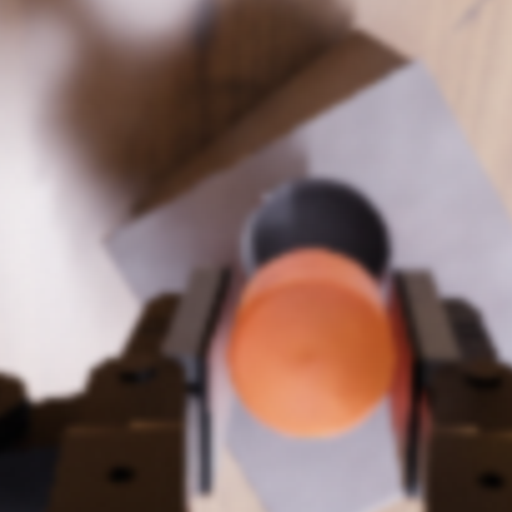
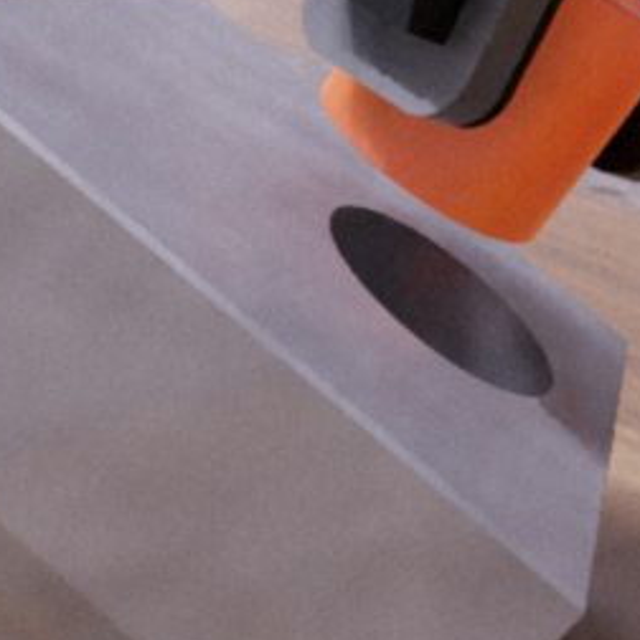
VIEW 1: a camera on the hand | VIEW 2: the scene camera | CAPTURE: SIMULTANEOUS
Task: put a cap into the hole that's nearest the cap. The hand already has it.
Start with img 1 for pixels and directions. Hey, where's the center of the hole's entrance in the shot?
(315, 252)

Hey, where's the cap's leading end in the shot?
(312, 322)

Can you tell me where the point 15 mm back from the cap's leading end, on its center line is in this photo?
(311, 344)

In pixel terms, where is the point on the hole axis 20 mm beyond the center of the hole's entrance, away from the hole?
(308, 270)

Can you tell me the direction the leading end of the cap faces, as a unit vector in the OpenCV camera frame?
[0.00, -0.16, 0.99]

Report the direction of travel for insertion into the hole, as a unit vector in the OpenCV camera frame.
[0.06, -0.15, 0.99]

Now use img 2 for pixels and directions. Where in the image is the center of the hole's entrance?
(443, 296)

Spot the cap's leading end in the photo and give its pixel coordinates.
(429, 160)

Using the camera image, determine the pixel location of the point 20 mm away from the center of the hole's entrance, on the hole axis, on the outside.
(569, 145)

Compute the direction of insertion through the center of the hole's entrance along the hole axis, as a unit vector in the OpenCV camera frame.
[-0.58, 0.74, 0.33]

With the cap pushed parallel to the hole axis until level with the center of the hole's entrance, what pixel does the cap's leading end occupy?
(380, 222)

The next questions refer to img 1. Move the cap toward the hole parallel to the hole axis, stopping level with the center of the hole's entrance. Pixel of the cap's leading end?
(315, 312)

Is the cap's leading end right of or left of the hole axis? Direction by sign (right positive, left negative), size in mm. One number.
-0.1

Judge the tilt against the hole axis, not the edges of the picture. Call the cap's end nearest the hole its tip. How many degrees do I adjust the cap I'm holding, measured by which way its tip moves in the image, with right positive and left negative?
3.3°

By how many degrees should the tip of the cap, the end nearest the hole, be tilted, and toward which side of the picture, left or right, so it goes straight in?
3.3° to the right

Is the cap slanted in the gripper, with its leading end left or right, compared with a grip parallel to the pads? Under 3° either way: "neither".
neither

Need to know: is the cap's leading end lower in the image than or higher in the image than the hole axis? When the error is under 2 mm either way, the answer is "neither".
lower

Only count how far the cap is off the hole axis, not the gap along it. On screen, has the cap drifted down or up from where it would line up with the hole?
Down

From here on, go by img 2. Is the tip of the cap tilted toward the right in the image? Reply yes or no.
yes

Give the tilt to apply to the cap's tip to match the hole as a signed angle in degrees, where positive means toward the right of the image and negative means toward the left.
-2.2°
